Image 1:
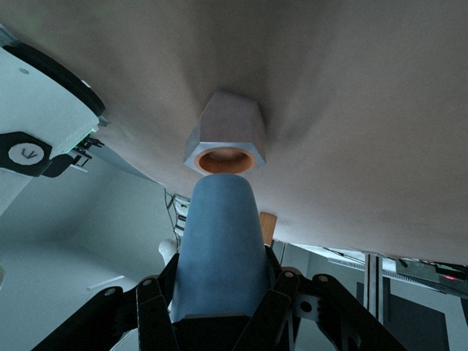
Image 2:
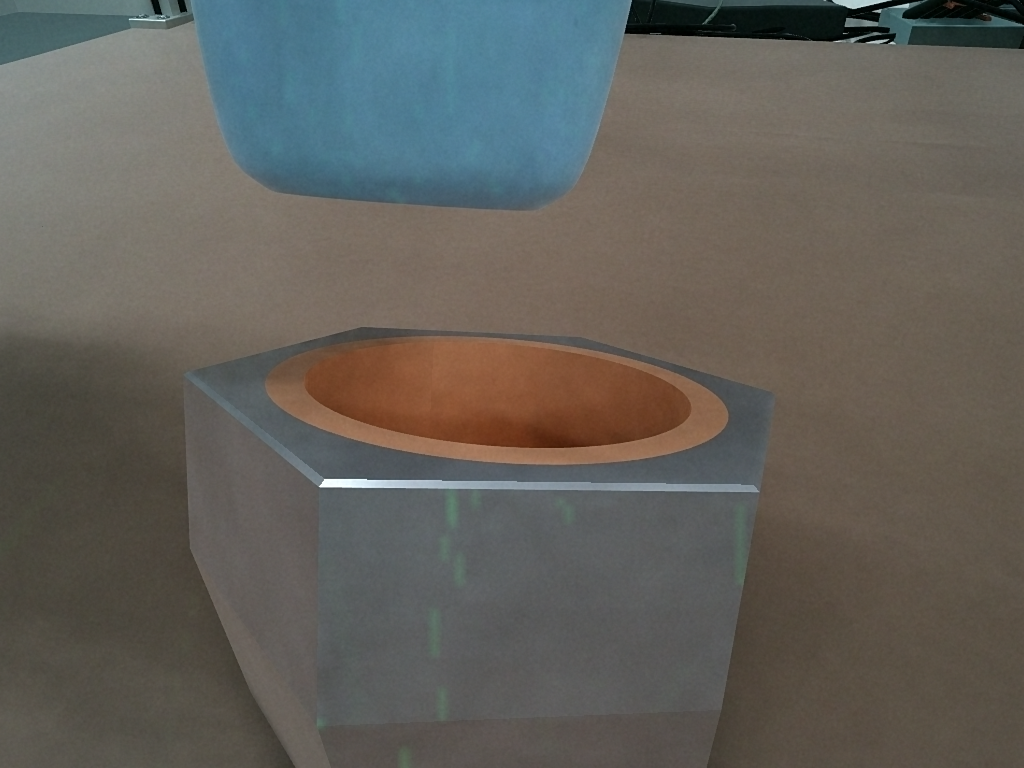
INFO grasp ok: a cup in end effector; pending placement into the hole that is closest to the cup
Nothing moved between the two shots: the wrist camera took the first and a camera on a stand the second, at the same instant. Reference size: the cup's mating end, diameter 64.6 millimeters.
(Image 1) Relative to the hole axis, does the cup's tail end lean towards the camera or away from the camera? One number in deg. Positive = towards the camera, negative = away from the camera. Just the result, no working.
0
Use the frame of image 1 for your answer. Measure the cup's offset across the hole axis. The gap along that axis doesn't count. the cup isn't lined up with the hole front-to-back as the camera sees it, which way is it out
forward, toward the camera
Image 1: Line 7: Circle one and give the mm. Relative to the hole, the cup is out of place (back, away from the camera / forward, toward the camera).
Forward, toward the camera, 17.4 mm
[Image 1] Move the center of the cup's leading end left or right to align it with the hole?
Right
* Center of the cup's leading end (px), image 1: (223, 181)
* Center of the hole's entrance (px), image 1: (225, 164)
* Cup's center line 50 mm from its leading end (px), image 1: (223, 230)
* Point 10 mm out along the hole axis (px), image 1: (225, 171)
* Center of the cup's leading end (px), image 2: (408, 200)
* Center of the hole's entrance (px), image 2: (499, 382)
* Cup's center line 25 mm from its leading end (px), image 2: (414, 39)
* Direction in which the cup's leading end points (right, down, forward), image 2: [-0.07, 0.96, 0.26]
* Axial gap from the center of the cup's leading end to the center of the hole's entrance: 29.5 mm
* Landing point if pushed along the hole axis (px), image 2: (401, 370)
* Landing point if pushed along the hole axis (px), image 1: (222, 157)
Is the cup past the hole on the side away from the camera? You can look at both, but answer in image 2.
Yes
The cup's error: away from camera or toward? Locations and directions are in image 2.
Away from the camera.
